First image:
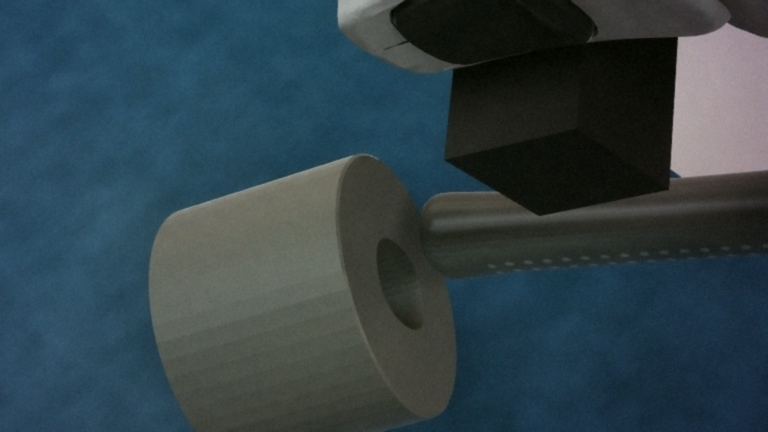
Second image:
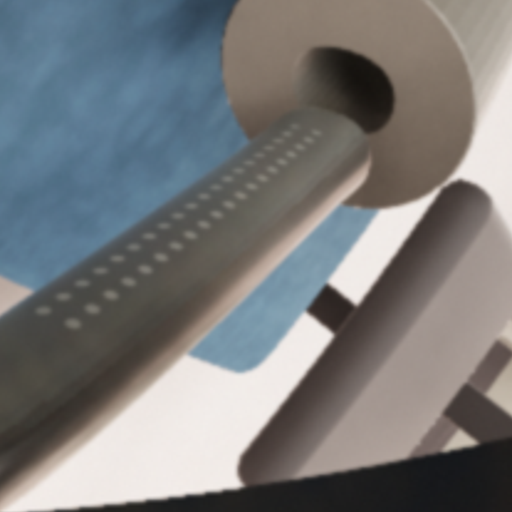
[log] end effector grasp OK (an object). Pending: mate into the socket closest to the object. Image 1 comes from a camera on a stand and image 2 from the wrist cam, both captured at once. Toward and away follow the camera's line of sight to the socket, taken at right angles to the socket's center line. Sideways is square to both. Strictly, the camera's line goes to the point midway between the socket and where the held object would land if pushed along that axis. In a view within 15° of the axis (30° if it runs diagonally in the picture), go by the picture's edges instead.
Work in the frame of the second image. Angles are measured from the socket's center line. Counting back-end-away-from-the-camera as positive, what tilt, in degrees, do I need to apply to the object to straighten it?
12 degrees
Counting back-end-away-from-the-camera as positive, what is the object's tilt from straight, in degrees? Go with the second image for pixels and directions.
-12 degrees
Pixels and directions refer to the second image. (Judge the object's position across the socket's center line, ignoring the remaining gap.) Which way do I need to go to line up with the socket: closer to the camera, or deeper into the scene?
Closer to the camera.
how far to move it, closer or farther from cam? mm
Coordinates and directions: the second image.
closer, 6.7 mm
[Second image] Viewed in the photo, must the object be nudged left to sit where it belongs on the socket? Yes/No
Yes
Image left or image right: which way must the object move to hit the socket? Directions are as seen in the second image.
Image left
